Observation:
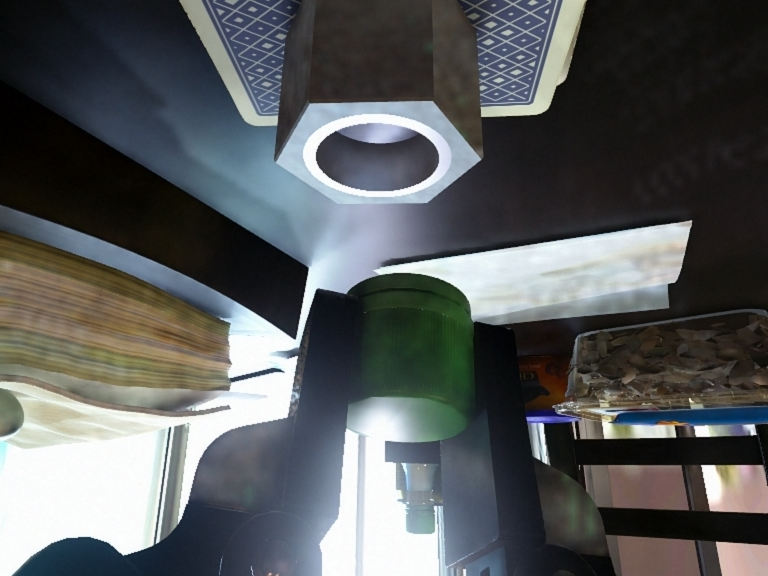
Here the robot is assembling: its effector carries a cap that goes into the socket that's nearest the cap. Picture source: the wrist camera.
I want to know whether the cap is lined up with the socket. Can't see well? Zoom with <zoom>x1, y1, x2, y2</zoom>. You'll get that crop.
<zoom>200, 60, 620, 480</zoom>
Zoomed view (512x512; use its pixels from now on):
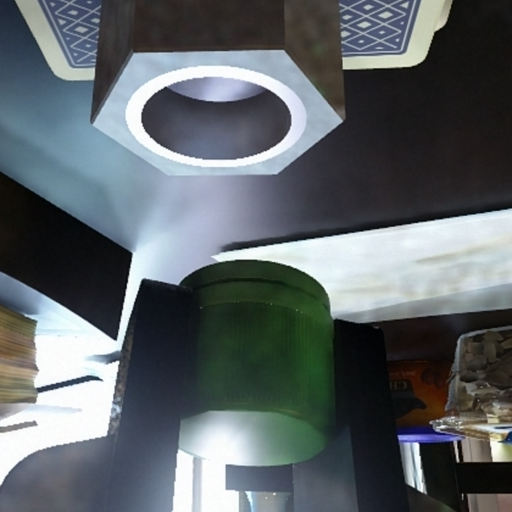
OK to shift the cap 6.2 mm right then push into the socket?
No. That move goes the wrong way. Tilt the cap's rear end 2.3° right and 15.4° farther from the camera, pivoting on its leading end. Move the cap 6.2 mm left. Then guide it straight in.
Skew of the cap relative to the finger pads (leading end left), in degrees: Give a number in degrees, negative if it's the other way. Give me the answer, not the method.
0.5
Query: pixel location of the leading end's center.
(251, 304)
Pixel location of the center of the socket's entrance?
(216, 123)
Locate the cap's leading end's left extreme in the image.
(173, 300)
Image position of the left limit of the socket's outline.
(141, 122)
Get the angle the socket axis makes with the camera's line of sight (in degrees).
57.5°
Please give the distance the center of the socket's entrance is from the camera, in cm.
11.6 cm
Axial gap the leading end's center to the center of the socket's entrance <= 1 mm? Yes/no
no
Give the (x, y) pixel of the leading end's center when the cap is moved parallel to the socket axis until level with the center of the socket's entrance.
(251, 123)
